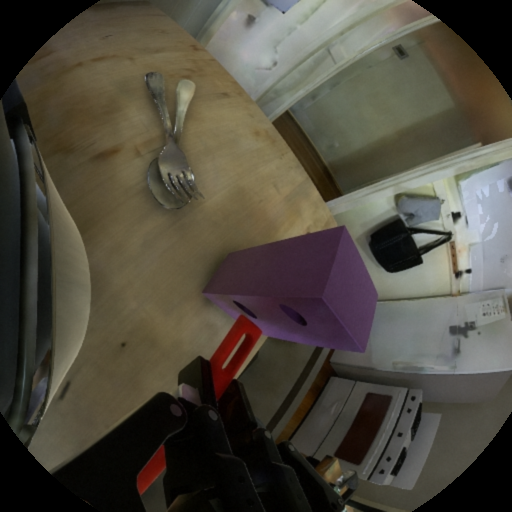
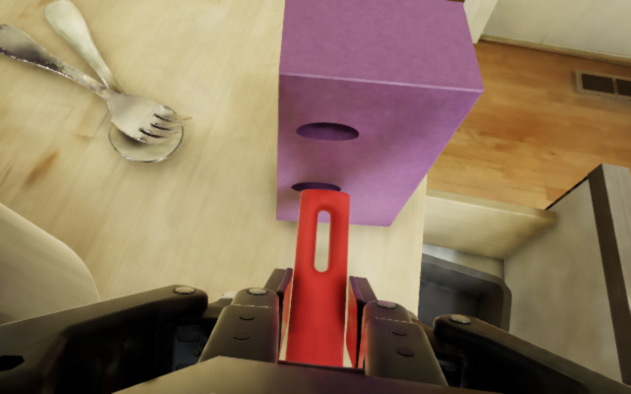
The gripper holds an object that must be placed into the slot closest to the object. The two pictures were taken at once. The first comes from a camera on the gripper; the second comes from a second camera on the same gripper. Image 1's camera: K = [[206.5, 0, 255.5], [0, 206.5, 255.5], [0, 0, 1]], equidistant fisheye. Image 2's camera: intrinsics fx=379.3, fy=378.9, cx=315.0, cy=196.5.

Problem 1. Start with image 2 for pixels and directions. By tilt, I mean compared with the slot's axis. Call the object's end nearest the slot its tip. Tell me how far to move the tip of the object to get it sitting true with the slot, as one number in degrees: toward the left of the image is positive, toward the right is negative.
4°

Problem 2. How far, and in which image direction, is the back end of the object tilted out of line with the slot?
4° to the left

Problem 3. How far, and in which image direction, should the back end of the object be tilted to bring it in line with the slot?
4° to the right

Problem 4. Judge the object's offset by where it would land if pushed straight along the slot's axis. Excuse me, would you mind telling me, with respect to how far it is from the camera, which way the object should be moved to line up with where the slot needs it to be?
Farther from the camera

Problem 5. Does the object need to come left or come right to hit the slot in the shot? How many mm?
Left, 4.5 mm

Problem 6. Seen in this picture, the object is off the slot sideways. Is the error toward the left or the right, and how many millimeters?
Toward the right, 4.5 mm

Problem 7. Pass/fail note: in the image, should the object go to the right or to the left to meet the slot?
To the left

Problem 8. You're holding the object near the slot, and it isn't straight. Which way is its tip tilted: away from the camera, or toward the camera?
toward

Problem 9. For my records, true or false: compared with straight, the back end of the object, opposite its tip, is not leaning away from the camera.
False

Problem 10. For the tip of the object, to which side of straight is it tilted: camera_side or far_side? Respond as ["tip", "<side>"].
["tip", "camera_side"]
